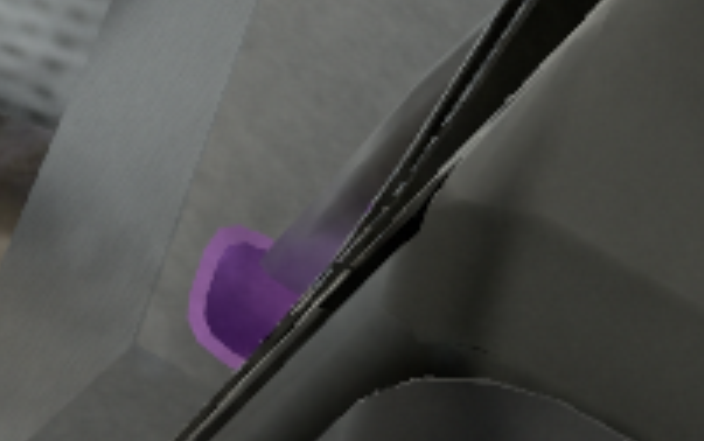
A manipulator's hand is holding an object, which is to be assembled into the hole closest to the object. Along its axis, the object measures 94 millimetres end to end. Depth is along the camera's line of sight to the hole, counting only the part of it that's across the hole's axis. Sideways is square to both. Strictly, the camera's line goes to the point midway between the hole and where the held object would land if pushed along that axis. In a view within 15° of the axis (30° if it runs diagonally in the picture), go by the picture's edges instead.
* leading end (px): (301, 280)
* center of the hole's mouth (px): (268, 311)
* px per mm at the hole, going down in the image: 14.0
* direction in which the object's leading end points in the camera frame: [-0.43, 0.46, 0.78]
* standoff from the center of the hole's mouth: 3 mm
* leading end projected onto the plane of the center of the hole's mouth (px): (282, 297)
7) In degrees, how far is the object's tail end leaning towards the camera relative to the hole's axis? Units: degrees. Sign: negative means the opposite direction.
11
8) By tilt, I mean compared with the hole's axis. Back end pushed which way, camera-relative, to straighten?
Away from the camera.
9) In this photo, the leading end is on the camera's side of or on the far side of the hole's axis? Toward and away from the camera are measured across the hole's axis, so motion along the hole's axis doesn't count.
far side
